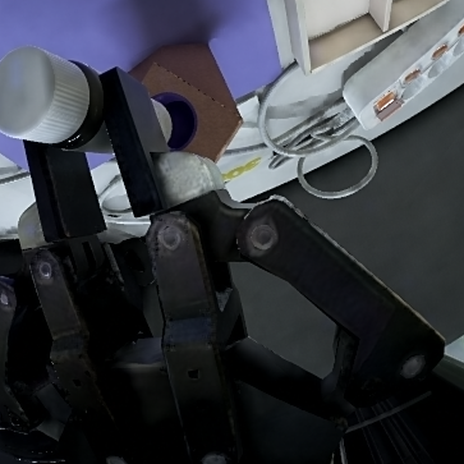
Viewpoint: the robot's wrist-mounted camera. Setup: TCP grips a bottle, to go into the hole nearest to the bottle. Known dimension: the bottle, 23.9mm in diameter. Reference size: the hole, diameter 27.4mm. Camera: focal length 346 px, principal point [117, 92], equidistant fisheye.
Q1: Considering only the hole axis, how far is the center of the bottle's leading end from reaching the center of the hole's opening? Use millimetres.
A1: Can't tell exactly from nearly end-on: about 25 to 43 mm. A look from the side would settle it.
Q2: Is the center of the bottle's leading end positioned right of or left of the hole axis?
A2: left
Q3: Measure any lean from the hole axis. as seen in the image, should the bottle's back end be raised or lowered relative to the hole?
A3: it should be lowered.
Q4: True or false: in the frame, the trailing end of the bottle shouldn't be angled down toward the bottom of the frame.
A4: False
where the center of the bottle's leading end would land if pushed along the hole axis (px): [162, 129]
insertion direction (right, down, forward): [0.36, 0.13, 0.92]
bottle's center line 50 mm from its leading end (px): [82, 109]
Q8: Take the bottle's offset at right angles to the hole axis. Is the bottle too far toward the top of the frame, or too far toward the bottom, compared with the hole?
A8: Too far toward the bottom
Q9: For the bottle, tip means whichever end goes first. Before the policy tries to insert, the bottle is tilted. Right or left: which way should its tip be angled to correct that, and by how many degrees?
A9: Left, 5 degrees
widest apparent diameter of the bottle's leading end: 56 px
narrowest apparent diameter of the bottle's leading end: 52 px
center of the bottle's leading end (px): [146, 128]
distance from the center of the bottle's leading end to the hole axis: 3.9 mm
